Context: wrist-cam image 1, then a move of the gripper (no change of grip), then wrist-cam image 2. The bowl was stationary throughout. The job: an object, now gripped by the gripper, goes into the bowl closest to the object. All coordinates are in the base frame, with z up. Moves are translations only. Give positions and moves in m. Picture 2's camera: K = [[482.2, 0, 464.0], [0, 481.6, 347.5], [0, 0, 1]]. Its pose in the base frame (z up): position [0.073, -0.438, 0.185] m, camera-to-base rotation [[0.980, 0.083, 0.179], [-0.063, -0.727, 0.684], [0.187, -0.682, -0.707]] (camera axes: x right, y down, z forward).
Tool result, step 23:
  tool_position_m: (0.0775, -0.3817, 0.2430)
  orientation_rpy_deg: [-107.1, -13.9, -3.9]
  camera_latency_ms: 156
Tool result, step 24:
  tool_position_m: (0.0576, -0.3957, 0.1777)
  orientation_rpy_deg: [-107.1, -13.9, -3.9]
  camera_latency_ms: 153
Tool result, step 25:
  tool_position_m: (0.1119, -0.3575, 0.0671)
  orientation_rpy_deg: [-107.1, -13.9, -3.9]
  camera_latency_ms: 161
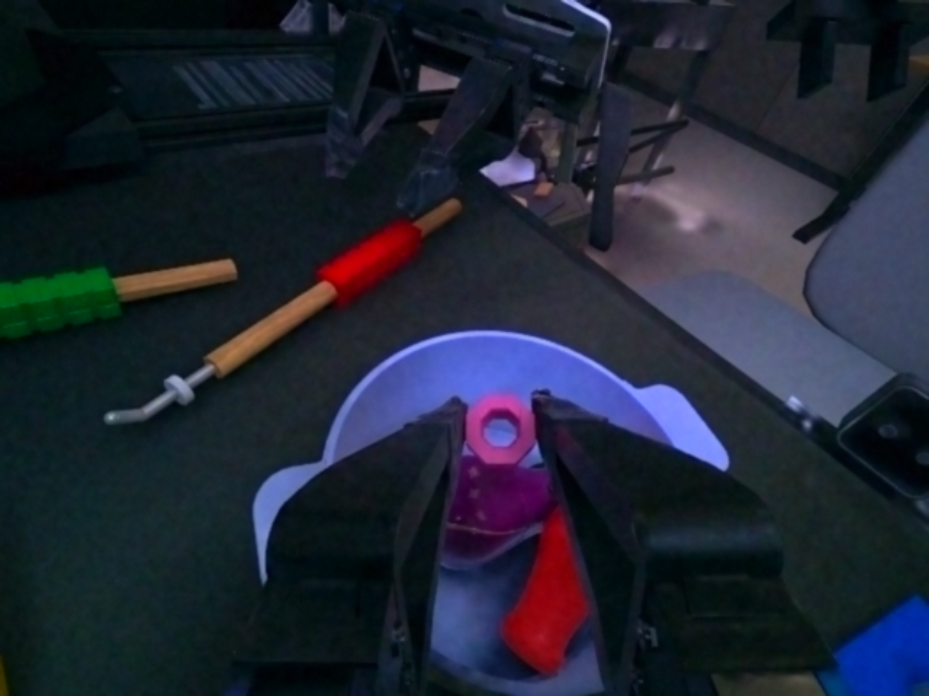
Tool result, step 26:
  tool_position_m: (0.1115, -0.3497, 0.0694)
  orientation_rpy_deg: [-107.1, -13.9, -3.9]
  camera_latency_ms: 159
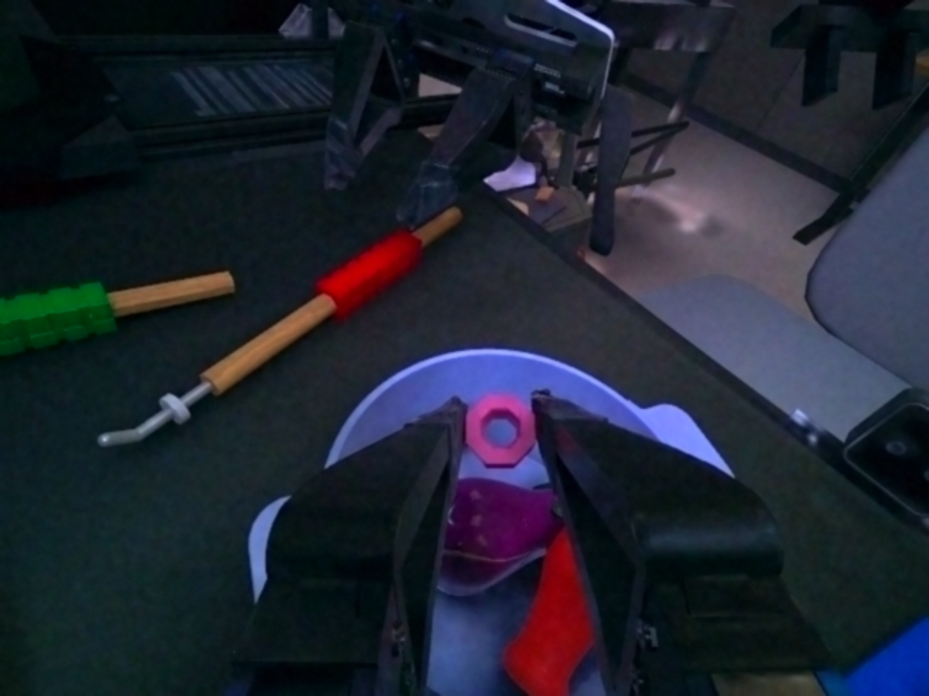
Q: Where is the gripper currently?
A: (0.1115, -0.3497, 0.0694)
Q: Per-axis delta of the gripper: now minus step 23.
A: (0.0340, 0.0320, -0.1736)
